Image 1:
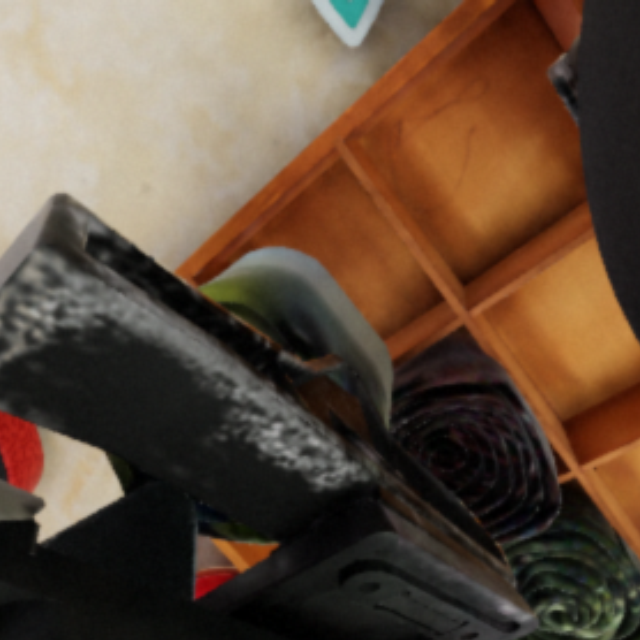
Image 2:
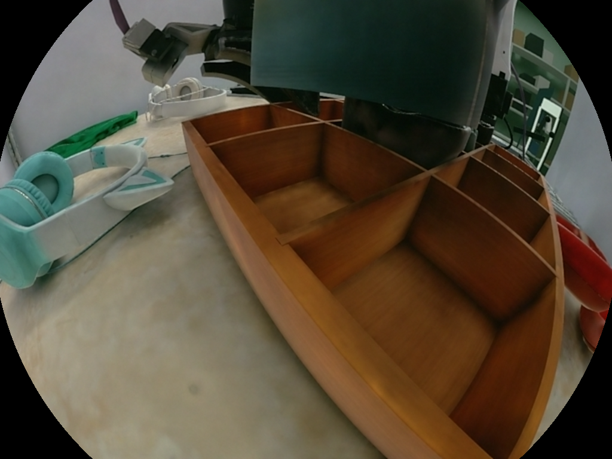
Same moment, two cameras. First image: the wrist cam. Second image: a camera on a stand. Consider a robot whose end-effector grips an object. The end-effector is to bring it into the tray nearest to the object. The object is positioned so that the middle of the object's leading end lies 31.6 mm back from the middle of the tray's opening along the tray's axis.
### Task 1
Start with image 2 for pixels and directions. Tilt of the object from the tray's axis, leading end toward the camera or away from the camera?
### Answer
Toward

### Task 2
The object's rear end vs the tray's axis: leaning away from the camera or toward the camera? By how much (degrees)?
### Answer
Away, 4°

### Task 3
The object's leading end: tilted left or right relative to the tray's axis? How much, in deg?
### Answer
Left, 2°

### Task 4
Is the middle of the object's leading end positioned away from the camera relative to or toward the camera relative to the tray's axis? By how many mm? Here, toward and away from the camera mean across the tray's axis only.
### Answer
Toward, 9.3 mm

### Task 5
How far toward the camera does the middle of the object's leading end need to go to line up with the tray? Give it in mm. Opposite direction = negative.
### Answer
-9.3

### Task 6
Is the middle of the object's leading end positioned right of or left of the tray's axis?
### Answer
Right
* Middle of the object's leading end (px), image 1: (275, 365)
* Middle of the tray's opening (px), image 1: (319, 296)
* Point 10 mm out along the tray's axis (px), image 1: (314, 302)
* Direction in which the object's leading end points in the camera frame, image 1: [0.18, -0.45, 0.88]
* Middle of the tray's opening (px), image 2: (312, 152)
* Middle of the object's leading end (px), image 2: (370, 96)
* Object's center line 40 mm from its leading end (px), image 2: (383, 3)
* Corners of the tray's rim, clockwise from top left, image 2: (208, 146), (324, 122), (426, 172), (281, 236)
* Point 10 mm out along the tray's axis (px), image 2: (314, 132)
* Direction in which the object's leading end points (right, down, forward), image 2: [-0.09, 0.76, 0.64]
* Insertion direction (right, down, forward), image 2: [-0.05, 0.72, 0.69]
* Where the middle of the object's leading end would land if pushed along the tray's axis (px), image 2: (357, 166)
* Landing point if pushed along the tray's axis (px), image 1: (294, 341)
